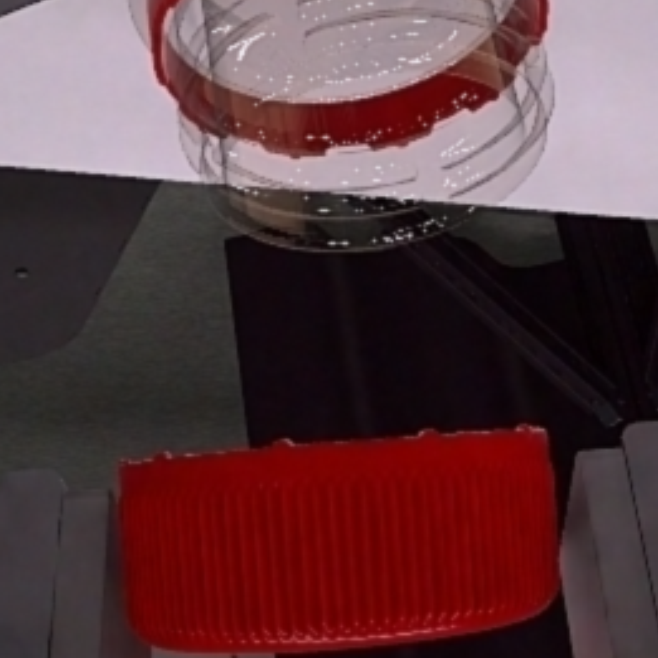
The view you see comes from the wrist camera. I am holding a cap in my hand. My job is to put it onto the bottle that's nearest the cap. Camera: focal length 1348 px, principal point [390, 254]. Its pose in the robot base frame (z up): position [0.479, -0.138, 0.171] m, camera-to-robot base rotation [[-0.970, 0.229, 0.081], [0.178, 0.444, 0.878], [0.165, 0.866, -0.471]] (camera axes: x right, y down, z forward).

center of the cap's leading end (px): [333, 442]
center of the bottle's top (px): [376, 166]
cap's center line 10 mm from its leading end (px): [344, 588]
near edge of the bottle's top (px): [364, 61]
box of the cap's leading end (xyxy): [118, 423, 544, 459]
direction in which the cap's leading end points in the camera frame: [-0.08, -0.98, 0.16]
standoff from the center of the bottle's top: 0.017 m
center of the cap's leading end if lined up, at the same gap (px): [418, 386]
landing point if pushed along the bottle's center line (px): [301, 231]
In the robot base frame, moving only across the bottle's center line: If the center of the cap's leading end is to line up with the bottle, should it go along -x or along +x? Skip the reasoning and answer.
-x
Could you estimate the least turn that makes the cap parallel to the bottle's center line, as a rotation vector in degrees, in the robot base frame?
[18, -8, 0]
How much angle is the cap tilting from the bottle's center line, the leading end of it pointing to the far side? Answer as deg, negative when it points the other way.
-19
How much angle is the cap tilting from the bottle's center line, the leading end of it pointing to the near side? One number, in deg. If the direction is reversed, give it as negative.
19
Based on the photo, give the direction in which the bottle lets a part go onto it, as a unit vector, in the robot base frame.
[0.00, 0.00, -1.00]
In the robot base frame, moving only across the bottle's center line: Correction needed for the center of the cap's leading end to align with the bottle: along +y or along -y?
-y
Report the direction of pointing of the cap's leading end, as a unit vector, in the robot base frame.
[-0.13, -0.31, -0.94]
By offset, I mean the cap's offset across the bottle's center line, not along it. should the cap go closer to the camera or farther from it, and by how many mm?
closer to the camera, 7 mm
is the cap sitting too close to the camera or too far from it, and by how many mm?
too far from the camera, 7 mm
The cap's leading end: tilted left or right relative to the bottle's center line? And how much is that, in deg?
right, 5°
